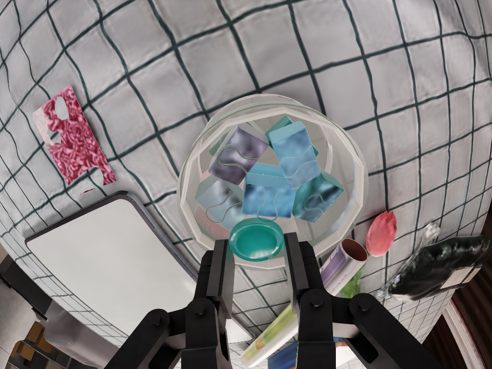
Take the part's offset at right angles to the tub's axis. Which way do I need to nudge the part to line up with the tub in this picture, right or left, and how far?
Right, 12.2 mm
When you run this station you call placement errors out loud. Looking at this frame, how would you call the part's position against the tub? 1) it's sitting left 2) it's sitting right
1
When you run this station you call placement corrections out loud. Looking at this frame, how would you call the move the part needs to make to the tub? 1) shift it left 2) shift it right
2
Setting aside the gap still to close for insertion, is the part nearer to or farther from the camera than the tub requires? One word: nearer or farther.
farther
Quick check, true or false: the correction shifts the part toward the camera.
True
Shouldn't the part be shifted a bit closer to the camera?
Yes
